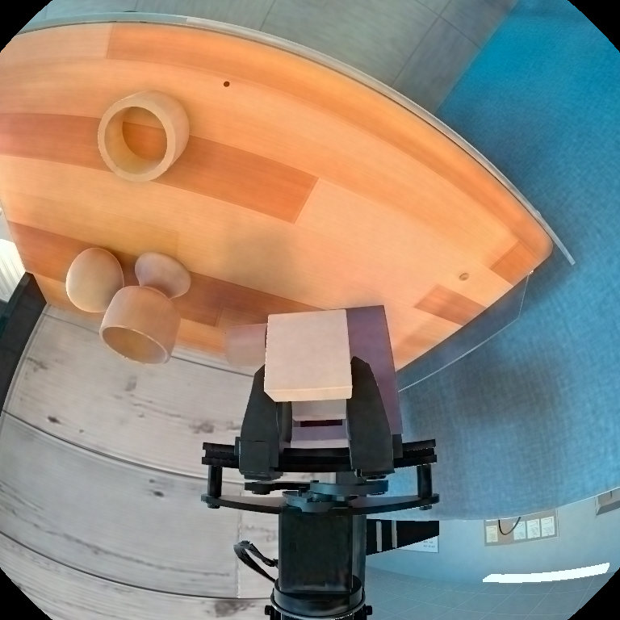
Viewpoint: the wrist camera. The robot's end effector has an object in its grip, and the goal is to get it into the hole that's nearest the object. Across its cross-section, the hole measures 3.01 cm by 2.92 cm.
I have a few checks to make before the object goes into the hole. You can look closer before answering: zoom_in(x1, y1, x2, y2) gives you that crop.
zoom_in(220, 260, 420, 460)
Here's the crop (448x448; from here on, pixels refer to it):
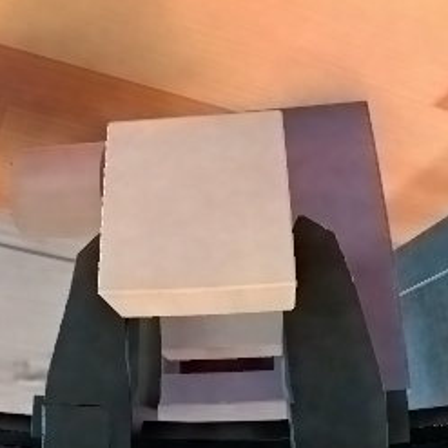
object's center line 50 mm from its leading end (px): (202, 224)
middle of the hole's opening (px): (217, 319)
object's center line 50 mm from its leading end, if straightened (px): (192, 199)

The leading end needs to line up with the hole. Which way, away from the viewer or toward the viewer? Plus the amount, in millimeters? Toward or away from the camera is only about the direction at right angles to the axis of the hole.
away, 2.9 mm

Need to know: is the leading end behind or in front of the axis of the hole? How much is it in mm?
in front, 2.9 mm
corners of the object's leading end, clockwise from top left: (168, 245), (283, 238), (290, 355), (168, 360)

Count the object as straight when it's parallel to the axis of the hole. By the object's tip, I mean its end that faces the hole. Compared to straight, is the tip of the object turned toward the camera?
No

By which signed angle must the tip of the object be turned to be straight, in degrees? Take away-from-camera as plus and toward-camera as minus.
-6°
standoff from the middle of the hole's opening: 19.0 mm
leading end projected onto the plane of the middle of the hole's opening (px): (235, 323)

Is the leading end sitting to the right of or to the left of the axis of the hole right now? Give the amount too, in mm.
right, 4.1 mm
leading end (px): (227, 299)
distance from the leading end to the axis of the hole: 5.0 mm
